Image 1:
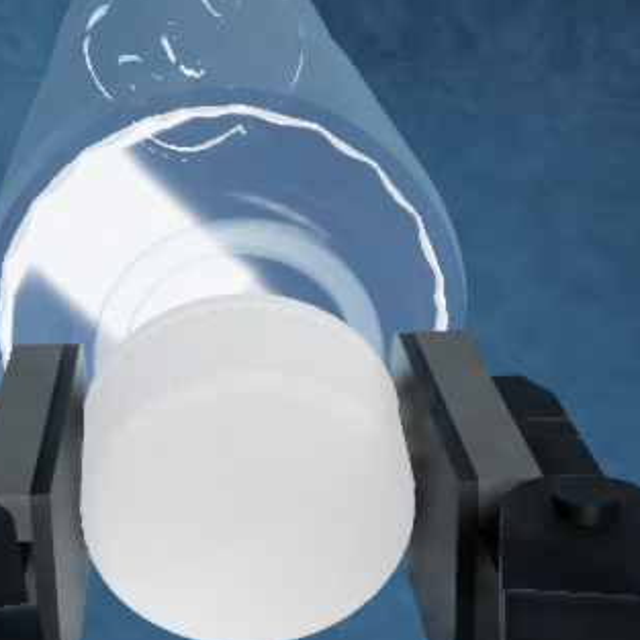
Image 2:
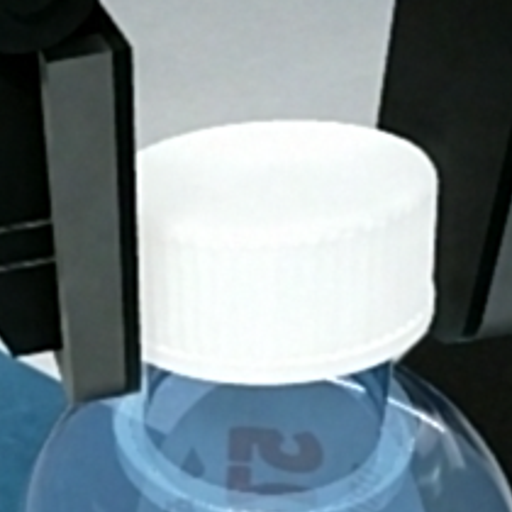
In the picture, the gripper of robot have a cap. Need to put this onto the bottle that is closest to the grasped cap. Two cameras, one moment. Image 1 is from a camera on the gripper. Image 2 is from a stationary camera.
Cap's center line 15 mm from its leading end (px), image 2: [259, 168]
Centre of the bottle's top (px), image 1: [238, 368]
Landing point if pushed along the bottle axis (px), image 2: [254, 397]
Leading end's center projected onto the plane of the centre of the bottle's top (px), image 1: [236, 385]
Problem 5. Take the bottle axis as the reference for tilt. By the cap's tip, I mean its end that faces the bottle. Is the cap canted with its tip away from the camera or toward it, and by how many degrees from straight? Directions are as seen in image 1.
Tip toward the camera, 9°
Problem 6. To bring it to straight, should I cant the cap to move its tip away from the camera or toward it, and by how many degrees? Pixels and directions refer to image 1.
Tip away from the camera, 9°
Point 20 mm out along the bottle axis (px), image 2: [269, 257]
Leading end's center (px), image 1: [240, 433]
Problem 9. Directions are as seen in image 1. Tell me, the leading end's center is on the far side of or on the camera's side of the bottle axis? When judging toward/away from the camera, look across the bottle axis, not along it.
Far side
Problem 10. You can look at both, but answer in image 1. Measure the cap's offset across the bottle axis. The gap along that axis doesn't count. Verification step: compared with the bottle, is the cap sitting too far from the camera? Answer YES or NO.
YES
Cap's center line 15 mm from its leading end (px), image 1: [249, 522]
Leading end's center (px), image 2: [261, 304]
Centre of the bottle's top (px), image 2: [258, 409]
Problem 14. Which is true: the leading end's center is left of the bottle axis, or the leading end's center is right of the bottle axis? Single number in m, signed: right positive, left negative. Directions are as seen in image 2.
-0.0005
